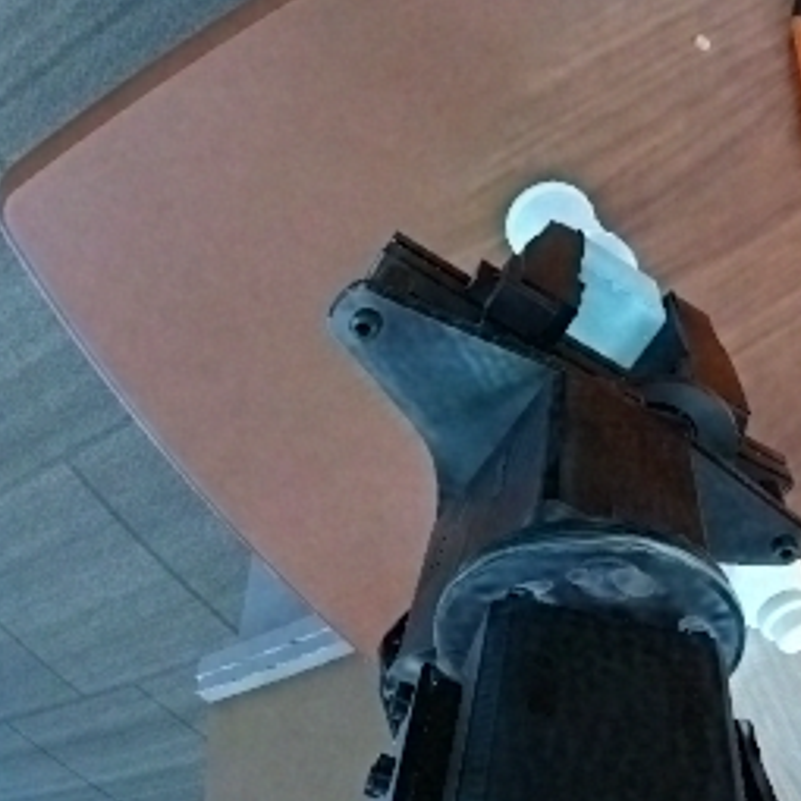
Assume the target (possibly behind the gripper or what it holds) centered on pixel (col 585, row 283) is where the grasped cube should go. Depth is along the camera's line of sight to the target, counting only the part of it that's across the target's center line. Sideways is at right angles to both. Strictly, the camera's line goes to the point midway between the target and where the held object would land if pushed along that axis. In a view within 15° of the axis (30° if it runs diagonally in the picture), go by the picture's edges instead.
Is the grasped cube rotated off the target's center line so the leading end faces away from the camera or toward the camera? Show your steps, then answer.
Leading end at (591,294)
20 mm back along its center line: (593,325)
If it were straight, that would be at (611,328)
The difference has a component of 10.7 px toward the camera
At about 3.71 px/mm, that's 10.7 / 3.71 = 2.9 mm
Its back end leans asin(2.9 / 20) = 8° that way, so its leading end points away from the camera
So: Away
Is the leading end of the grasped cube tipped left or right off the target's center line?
Right
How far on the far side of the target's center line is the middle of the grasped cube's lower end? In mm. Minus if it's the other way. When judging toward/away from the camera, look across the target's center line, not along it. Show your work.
Leading end at (591,294), target at (585,283)
Gap along the axis ≈ 6.4 mm
Pushed straight on, it lands at (585,284)
Its miss has a component of 0.6 px away from the camera
Scale that way ≈ 3.38 px/mm
Offset = 0.6 / 3.38 = 0.2 mm
So: 0.2
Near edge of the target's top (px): (559,238)
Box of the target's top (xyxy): [529, 230, 639, 333]
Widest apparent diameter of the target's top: 112 px
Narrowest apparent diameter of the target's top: 99 px
